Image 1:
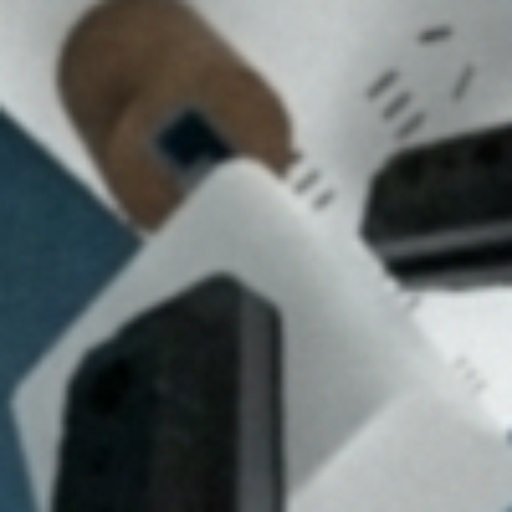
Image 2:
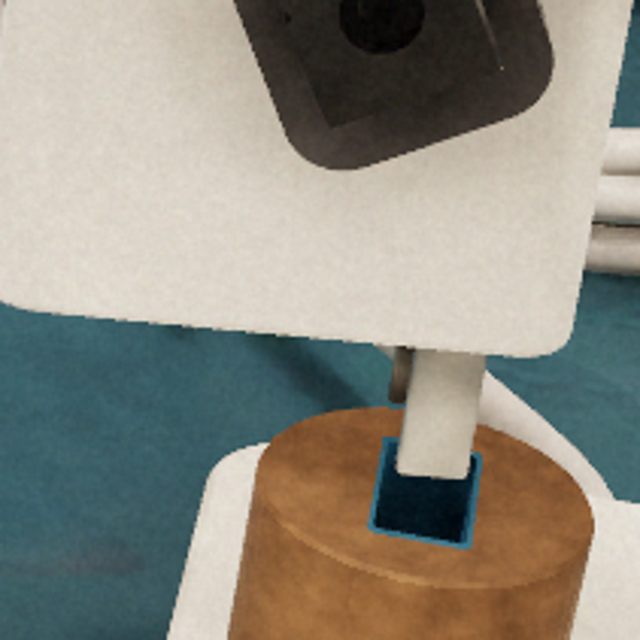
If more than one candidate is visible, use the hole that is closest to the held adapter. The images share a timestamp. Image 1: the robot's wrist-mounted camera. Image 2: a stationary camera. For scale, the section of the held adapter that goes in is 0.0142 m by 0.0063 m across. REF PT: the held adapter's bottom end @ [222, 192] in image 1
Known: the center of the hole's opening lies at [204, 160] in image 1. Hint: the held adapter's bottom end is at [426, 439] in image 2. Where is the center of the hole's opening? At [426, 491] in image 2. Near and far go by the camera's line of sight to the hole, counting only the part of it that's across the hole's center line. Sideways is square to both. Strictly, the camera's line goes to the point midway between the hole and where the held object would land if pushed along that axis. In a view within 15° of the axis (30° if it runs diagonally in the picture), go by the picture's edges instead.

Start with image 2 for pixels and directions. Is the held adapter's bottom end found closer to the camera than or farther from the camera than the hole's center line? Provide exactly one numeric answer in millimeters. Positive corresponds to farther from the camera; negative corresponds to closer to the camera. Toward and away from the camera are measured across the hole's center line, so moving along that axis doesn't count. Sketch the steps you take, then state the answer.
Image 2: leading end at [426, 439], hole at [426, 491]
Image 1: leading end at [222, 192], hole at [204, 160]
Let g be the gap along the axis, d the offset away from image 2's camera, and s the offset to the right in image 2
s ≈ -0.9 mm
In image 2 it looks 4.6 mm out along the axis: 0.87 g + 0.49 d = 4.6
In image 1 it looks 5.5 mm out along the axis: 0.52 g - 0.85 d - 0.06 s = 5.5
Solving: g = 6.6 mm, d = -2.4 mm
Answer: -2.4
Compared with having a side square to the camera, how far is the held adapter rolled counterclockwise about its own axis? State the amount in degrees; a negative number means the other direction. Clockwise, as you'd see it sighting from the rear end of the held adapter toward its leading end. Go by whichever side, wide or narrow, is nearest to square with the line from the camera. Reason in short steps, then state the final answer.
Across its leading end, its midline runs from [390, 435] to [461, 442]
Square to the camera, that would run from [390, 433] to [461, 444]
So it's rolled about 8° counterclockwise
Answer: 8
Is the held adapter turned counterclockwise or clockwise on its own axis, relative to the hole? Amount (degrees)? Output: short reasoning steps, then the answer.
Across its leading end, its midline runs from [390, 435] to [461, 442]
Matched to the hole, that would run from [390, 433] to [461, 444]
So it's rolled about 8° counterclockwise
Answer: 8 degrees counterclockwise
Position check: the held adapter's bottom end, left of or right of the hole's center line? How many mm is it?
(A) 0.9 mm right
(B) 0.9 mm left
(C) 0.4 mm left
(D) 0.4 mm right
B
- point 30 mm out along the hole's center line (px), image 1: [276, 256]
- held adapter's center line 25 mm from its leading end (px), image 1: [280, 280]
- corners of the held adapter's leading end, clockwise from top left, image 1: [203, 152], [265, 201], [239, 230], [175, 183]
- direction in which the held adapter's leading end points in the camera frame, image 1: [-0.38, -0.60, 0.70]
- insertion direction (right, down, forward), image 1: [-0.40, -0.58, 0.71]
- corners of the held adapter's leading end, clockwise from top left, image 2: [386, 397], [455, 403], [466, 482], [395, 475]
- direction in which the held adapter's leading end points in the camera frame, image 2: [-0.10, 0.85, 0.52]
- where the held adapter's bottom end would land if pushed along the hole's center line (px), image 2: [413, 501]
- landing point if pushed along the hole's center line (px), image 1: [208, 173]
